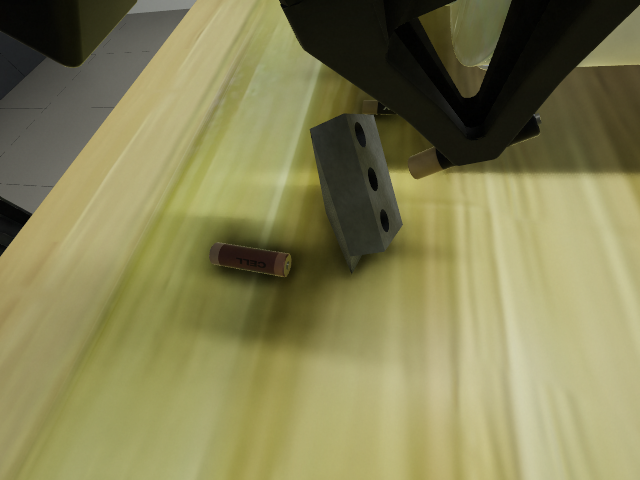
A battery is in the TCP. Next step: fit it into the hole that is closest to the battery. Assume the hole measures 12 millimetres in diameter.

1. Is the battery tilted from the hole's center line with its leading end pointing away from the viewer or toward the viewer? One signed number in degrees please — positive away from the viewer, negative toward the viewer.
9.1
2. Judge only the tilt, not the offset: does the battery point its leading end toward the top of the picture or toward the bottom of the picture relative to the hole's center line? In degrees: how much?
5.4° down
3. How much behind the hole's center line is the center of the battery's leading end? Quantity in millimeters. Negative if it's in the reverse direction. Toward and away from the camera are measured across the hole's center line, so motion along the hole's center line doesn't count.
-5.1
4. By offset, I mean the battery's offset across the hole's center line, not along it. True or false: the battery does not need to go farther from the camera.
False
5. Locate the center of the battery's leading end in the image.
[412, 168]
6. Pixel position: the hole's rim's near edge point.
[368, 180]
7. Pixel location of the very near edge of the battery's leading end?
[408, 170]
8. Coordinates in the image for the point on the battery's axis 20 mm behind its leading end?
[461, 149]
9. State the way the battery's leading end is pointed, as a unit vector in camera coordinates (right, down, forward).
[-0.72, 0.20, 0.67]
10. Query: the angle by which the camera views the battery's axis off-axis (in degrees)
69.6
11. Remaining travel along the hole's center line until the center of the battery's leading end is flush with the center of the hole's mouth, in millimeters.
20.2 mm
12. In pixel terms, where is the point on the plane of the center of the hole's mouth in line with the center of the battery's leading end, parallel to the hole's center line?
[369, 181]
